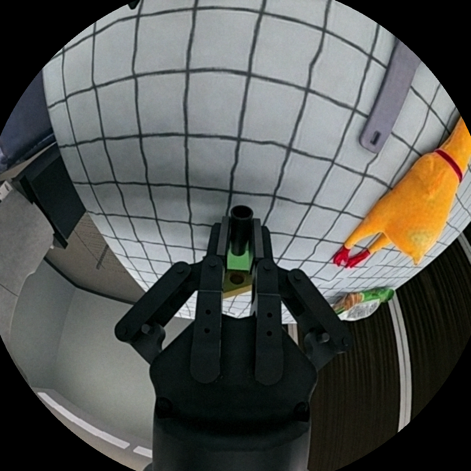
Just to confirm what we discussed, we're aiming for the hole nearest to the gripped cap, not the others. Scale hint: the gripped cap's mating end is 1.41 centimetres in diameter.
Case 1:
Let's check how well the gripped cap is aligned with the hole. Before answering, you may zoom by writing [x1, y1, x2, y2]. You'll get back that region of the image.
[160, 180, 280, 300]
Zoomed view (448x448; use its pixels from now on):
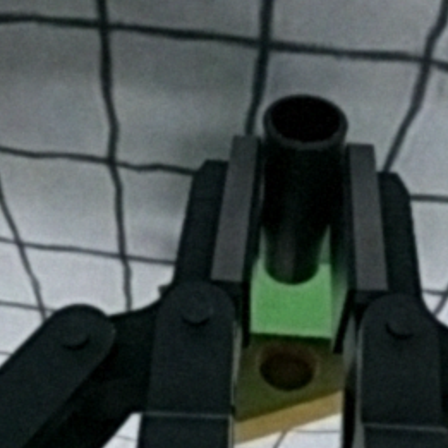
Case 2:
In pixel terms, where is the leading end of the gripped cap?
[291, 262]
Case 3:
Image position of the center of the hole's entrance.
[287, 363]
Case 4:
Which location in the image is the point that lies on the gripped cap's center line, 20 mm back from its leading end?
[296, 204]
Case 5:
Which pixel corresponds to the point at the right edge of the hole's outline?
[317, 367]
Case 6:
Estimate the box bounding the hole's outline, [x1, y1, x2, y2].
[257, 338, 316, 390]
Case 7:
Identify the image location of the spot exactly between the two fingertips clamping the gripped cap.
[299, 194]
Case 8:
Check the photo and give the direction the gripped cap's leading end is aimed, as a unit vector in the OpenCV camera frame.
[-0.05, 0.67, 0.74]
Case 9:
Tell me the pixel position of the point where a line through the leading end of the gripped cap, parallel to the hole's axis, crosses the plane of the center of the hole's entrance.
[279, 351]
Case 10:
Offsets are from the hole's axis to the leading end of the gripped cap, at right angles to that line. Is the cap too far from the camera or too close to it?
Too far from the camera, by 3.8 mm.
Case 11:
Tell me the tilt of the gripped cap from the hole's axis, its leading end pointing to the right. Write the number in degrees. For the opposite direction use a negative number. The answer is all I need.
1
